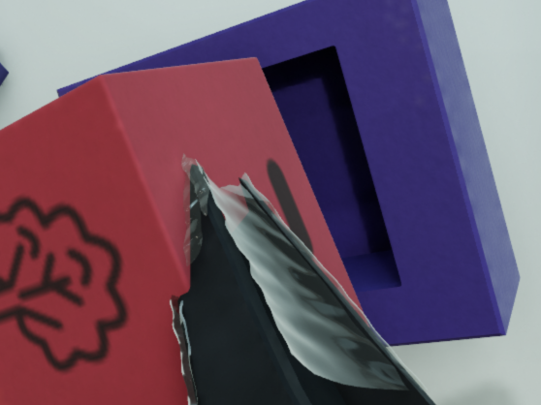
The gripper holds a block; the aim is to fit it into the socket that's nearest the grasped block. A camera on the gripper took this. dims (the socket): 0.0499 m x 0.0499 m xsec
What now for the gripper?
Swing the block's tail end 3° toward the bottom of the picture, pivoting on its leading end. Turn it 8° clockwise, as seen from its tail end. Move the block 0.6 mm left. Then push it straight in.
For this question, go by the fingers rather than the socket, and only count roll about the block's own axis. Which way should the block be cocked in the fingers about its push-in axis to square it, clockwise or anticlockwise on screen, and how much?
anticlockwise, 6°
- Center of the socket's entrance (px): [253, 193]
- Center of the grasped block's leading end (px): [190, 240]
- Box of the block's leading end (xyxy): [39, 55, 374, 394]
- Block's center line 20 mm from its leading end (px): [136, 269]
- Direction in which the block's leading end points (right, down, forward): [0.54, -0.20, 0.82]
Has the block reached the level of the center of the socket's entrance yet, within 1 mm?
No
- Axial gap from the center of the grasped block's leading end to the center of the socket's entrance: 33.9 mm
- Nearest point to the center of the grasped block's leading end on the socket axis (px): [187, 237]
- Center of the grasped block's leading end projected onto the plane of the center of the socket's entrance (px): [255, 196]
